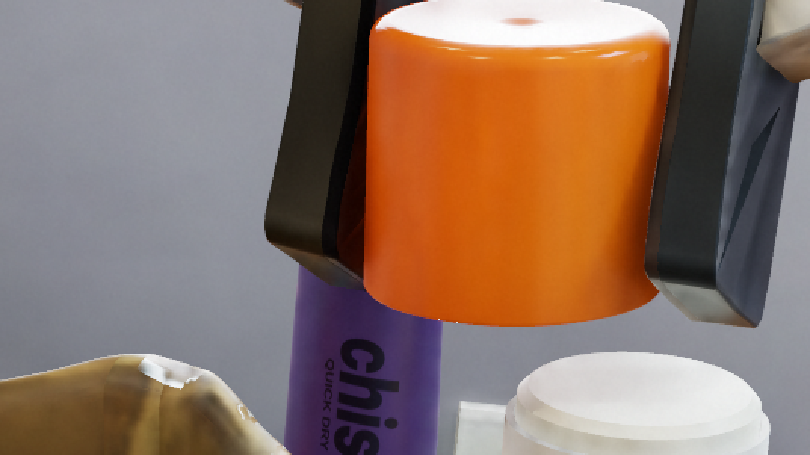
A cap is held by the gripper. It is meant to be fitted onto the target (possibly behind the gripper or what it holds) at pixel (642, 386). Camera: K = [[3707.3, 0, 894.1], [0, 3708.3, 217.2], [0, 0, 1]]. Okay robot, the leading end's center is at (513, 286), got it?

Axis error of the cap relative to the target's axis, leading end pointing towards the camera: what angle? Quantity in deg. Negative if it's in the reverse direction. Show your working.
If it were straight, the cap would be seen about 72° from end-on
It's seen about 74° from end-on
Its top leans 74 - 72 = 2° further from the camera, so its leading end points nearer to the camera
Final answer: 2
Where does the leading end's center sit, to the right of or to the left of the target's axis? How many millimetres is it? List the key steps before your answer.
Leading end at (513, 286), target at (642, 386)
Gap along the axis ≈ 8.2 mm
Pushed straight on, it lands at (508, 369)
Its miss has a component of 134.9 px to the left
Scale that way ≈ 10.75 px/mm
Offset = 134.9 / 10.75 = 12.5 mm
Final answer: 12.5 mm left
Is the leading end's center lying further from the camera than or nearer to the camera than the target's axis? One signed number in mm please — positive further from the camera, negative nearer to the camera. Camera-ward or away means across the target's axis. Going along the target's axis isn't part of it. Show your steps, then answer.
Leading end at (513, 286), target at (642, 386)
Gap along the axis ≈ 8.2 mm
Pushed straight on, it lands at (508, 369)
Its miss has a component of 7.8 px further from the camera
Scale that way ≈ 3.57 px/mm
Offset = 7.8 / 3.57 = 2.2 mm
Final answer: 2.2
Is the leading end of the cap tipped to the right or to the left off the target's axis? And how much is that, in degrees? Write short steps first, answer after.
Leading end at (513, 286)
20 mm back along its center line: (514, 75)
If it were straight, that would be at (526, 78)
The difference has a component of 12.6 px to the left
At about 11.0 px/mm, that's 12.6 / 11.0 = 1.1 mm
Its top leans asin(1.1 / 20) = 3° that way, so its leading end points to the right
Final answer: 3 degrees right
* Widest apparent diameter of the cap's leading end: 298 px
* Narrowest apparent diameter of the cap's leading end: 80 px
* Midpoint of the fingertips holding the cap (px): (512, 289)
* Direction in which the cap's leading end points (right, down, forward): [-0.03, 0.97, 0.25]
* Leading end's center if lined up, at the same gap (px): (648, 302)
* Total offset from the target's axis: 12.7 mm
